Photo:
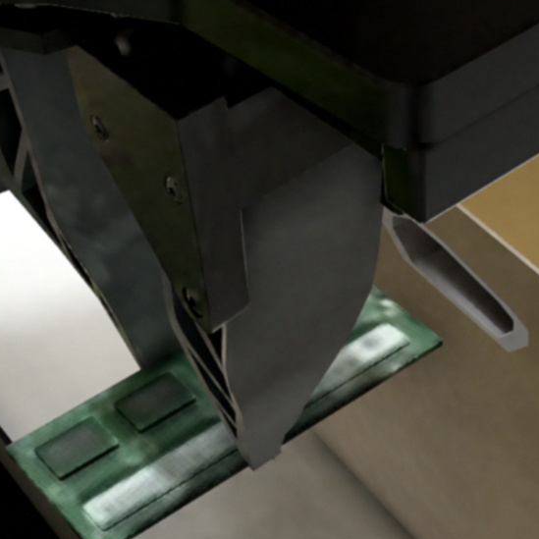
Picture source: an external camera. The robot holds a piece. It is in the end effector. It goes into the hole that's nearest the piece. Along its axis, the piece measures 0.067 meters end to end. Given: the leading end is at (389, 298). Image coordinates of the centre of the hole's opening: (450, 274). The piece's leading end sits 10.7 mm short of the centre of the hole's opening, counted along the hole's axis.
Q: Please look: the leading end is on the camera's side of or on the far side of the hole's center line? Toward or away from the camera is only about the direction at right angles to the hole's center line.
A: Far side
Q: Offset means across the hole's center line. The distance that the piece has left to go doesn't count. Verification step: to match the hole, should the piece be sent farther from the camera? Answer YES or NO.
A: NO
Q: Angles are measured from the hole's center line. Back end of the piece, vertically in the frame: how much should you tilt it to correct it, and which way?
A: 6°, up
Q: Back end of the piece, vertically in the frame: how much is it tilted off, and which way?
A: 6°, down
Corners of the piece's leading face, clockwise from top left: (337, 256), (444, 339), (444, 344), (337, 260)
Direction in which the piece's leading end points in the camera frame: [0.78, -0.47, 0.41]
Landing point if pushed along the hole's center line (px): (439, 275)
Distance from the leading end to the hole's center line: 3.6 mm
